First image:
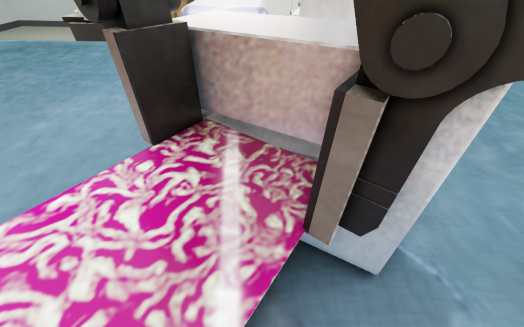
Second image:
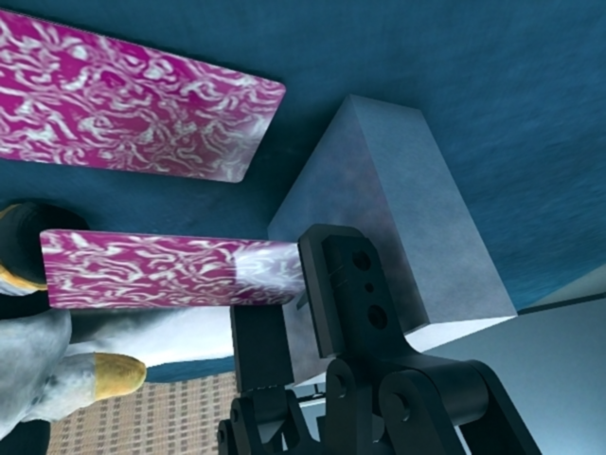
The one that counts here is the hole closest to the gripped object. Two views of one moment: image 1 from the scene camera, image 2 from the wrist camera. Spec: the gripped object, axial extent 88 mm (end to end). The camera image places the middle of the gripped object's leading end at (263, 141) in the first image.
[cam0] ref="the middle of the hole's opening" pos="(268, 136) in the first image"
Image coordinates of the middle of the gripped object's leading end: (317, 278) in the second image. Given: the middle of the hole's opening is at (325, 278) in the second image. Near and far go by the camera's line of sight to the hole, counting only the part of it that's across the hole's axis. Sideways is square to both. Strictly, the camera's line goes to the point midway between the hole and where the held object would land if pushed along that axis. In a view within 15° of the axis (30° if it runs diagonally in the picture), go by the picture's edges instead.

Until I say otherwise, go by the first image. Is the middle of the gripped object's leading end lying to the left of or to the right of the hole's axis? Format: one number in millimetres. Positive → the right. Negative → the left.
0
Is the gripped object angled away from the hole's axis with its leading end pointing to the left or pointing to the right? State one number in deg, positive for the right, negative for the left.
5
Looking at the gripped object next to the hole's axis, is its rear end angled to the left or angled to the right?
Left
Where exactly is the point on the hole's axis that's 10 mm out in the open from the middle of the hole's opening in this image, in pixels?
(254, 151)
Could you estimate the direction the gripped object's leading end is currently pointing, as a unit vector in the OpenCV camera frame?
[0.57, -0.52, 0.63]
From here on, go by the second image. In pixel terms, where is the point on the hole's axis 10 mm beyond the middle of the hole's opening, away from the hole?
(302, 278)
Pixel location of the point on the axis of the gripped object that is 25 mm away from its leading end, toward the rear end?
(259, 278)
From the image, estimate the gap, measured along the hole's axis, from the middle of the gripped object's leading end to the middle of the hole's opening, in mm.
3
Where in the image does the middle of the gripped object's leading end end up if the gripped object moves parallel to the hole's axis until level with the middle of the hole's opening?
(325, 278)
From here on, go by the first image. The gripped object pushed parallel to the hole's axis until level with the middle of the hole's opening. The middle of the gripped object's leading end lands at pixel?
(268, 136)
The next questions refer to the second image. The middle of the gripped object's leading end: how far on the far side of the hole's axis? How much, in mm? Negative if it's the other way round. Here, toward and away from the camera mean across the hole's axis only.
0
